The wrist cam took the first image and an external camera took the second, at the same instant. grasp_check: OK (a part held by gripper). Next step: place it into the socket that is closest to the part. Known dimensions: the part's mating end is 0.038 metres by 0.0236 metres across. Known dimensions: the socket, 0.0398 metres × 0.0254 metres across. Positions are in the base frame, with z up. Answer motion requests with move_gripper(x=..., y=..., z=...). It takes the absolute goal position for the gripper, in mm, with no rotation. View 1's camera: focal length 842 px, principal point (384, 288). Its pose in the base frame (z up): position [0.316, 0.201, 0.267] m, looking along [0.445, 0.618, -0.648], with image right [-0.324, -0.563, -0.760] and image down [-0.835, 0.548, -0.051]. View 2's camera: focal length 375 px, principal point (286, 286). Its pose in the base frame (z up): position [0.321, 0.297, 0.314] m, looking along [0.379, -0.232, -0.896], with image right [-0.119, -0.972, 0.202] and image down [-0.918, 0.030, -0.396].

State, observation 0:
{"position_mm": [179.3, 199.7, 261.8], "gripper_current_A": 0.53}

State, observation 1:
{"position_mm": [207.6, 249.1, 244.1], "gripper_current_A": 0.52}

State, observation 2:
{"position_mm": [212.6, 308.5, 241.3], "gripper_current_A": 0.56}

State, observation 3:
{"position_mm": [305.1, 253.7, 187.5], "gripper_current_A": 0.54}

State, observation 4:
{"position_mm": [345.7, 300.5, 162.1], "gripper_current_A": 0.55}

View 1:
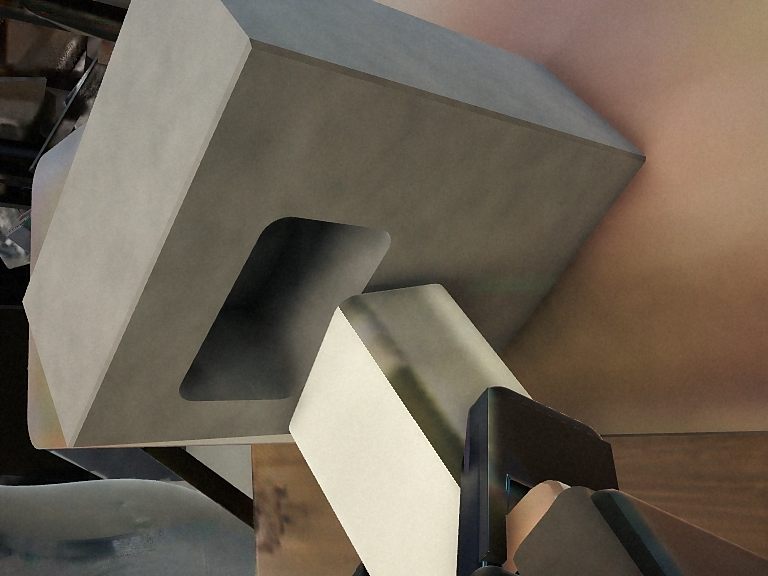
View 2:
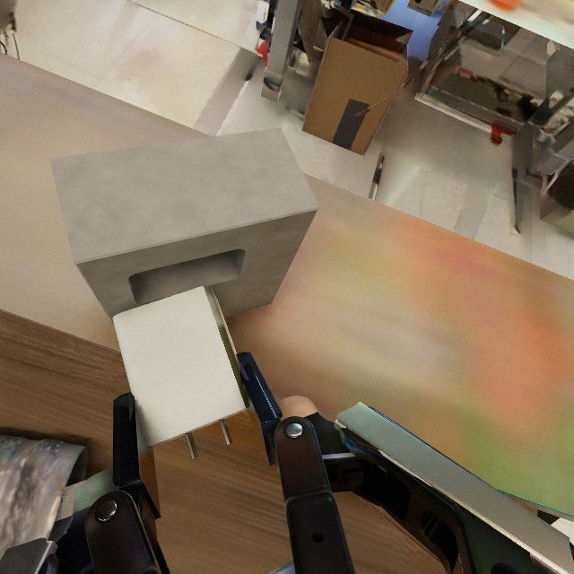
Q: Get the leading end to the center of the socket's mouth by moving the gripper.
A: move_gripper(x=348.5, y=291.3, z=184.0)
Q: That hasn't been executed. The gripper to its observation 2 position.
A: move_gripper(x=212.6, y=308.5, z=241.3)
